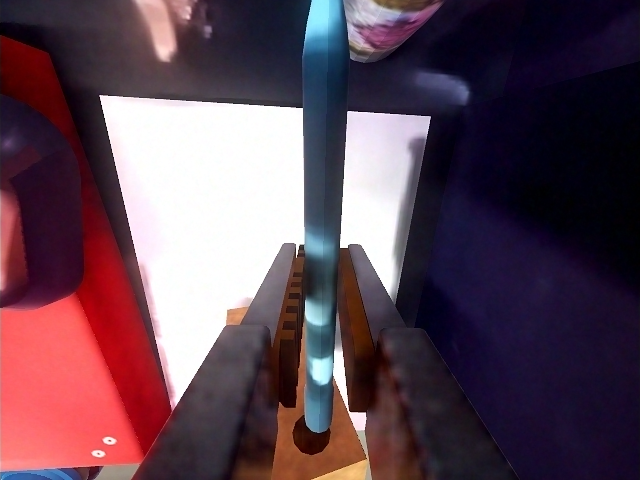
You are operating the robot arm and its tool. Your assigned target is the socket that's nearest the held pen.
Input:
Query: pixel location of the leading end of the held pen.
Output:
(318, 419)

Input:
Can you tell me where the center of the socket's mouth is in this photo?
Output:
(311, 432)

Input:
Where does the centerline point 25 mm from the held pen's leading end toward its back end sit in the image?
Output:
(319, 376)

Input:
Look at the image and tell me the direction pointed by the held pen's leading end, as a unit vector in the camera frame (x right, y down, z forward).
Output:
[-0.02, 0.92, 0.40]

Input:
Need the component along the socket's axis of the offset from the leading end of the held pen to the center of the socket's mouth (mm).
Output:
12

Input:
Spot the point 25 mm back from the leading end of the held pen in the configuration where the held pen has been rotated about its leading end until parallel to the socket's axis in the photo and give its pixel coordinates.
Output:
(320, 373)

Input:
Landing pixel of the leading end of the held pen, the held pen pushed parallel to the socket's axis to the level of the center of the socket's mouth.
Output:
(317, 438)

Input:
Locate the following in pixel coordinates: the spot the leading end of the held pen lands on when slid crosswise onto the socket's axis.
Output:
(312, 413)

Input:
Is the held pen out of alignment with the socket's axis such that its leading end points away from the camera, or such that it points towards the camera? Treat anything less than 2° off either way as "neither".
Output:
away

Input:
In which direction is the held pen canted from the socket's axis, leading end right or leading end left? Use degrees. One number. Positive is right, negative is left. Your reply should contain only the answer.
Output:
1.0

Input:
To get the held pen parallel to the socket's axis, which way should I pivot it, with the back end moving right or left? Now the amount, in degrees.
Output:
1.0° right

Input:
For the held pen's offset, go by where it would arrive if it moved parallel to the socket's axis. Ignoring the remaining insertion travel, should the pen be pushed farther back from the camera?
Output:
Yes.

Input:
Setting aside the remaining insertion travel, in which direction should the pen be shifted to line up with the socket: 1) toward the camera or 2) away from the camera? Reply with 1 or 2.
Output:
2

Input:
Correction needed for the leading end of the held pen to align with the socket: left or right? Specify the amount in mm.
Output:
3 mm left
